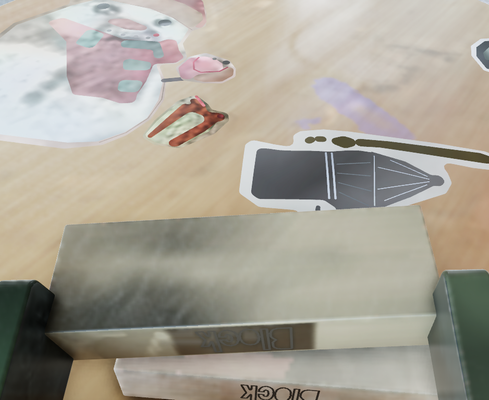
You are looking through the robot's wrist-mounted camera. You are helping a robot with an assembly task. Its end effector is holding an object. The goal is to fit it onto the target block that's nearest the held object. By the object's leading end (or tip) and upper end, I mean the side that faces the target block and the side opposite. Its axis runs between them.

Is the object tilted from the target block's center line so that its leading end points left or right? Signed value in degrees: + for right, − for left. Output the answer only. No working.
5
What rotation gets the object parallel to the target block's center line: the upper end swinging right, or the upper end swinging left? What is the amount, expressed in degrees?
5 degrees right
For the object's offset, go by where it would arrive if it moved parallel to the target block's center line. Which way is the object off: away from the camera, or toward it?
toward
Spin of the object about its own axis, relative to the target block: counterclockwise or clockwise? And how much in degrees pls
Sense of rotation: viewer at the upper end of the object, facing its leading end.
5 degrees counterclockwise
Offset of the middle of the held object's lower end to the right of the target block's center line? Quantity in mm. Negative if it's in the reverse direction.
-8.5
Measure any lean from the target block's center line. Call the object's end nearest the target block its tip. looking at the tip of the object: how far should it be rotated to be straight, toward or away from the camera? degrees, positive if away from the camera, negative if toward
-7°
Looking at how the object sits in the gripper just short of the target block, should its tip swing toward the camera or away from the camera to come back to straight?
Its tip should swing 7° toward the camera.
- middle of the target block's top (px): (280, 333)
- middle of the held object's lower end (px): (246, 298)
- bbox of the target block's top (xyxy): [110, 277, 449, 398]
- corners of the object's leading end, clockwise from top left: (87, 258), (409, 241), (433, 345), (66, 361)
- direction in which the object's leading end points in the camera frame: [0.07, 0.60, 0.80]
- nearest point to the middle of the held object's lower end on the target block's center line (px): (285, 299)
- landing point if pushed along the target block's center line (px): (245, 332)
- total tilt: 9 degrees
